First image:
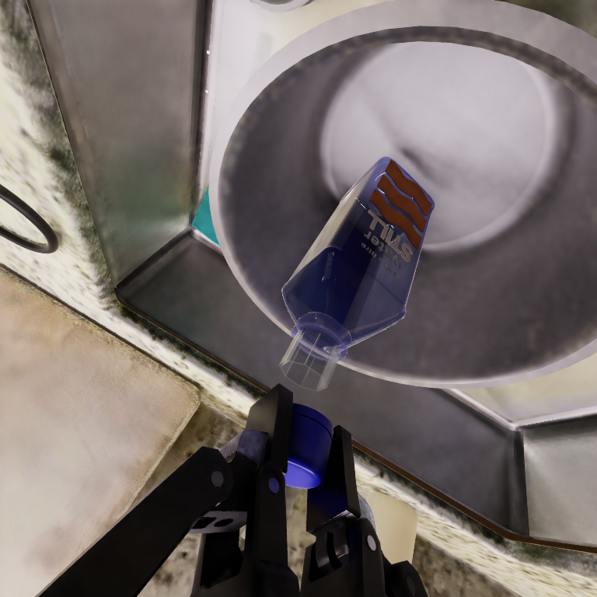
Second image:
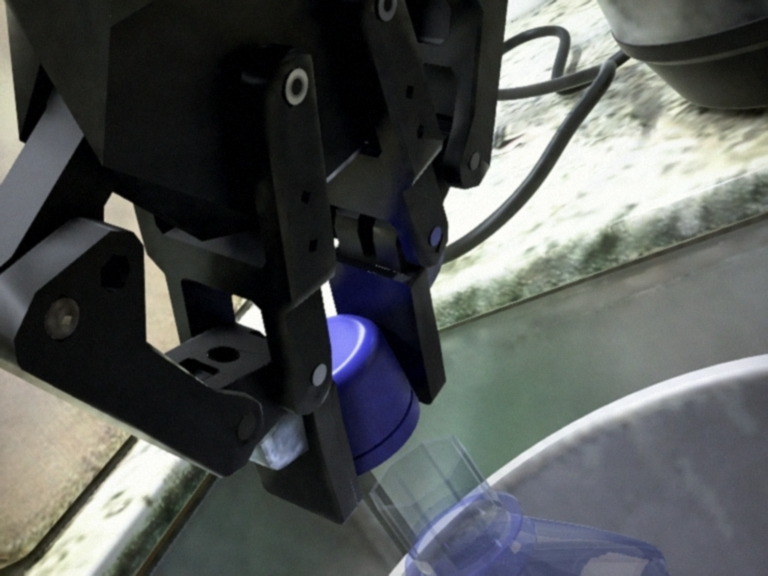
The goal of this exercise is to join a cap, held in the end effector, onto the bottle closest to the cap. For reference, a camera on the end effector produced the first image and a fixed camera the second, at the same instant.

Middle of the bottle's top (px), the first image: [302, 376]
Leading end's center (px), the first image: [299, 422]
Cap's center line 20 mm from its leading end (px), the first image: [287, 467]
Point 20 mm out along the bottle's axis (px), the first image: [285, 413]
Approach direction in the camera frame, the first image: [0.41, -0.68, 0.60]
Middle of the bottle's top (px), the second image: [416, 471]
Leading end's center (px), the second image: [354, 430]
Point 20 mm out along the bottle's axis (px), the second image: [371, 405]
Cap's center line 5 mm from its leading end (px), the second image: [345, 414]
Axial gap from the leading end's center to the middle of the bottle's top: 20 mm
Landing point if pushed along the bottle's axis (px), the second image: [400, 496]
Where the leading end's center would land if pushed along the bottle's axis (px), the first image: [315, 385]
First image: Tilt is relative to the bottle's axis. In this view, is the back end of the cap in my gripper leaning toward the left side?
No
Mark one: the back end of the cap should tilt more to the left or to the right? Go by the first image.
left
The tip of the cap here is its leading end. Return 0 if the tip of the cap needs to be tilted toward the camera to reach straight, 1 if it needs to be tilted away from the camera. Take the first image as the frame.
0
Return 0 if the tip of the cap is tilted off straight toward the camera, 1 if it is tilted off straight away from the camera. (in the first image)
1
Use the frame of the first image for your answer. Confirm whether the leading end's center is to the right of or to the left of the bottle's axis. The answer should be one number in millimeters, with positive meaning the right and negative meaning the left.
8
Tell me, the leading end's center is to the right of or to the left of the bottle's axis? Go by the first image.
Right
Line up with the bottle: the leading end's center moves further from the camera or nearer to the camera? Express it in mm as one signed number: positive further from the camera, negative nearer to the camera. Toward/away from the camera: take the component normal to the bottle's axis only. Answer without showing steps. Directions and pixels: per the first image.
-3
